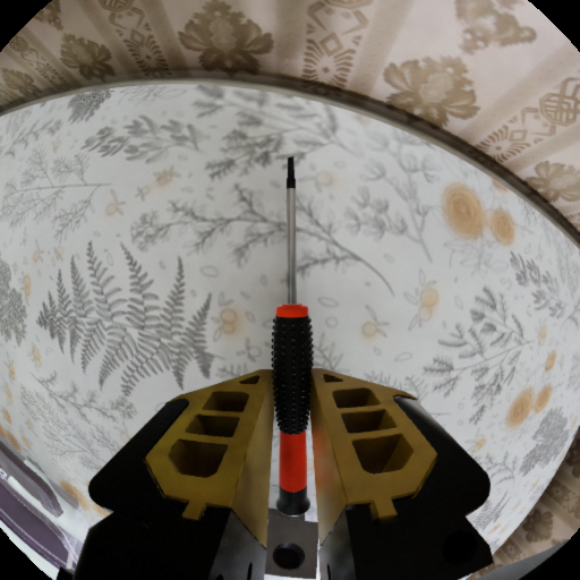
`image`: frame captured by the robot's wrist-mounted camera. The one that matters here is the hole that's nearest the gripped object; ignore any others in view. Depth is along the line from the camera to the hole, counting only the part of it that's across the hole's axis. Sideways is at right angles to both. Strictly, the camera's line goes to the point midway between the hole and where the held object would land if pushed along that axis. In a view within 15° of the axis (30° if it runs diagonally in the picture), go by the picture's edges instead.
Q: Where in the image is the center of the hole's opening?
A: (288, 555)

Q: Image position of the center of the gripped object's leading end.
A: (293, 505)

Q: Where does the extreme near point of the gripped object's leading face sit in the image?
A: (285, 516)

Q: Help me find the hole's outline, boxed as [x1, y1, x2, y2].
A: [272, 542, 304, 569]

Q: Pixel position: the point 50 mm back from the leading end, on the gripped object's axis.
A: (292, 423)

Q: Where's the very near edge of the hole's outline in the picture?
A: (281, 567)

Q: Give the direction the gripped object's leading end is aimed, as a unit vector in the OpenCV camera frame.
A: [0.01, 1.00, 0.07]

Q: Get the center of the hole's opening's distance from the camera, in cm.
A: 16.2 cm

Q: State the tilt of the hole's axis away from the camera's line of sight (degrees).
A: 18°

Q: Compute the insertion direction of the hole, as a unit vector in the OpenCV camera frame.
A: [-0.18, 0.95, 0.27]

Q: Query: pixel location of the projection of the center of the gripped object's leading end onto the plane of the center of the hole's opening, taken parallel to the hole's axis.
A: (280, 530)

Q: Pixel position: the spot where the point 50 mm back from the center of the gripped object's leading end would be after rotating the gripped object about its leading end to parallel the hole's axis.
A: (320, 442)

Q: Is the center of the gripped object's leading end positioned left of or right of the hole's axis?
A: Left

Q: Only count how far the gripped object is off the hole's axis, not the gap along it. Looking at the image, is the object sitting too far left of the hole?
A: Yes

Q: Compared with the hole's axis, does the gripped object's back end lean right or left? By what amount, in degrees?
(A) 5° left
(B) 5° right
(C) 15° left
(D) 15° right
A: C

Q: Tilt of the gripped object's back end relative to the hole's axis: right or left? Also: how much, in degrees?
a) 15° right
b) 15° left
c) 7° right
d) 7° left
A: b

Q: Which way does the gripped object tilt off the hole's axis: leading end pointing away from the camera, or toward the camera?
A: Toward

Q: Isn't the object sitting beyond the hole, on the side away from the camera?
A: Yes

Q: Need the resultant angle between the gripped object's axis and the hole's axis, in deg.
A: 16°
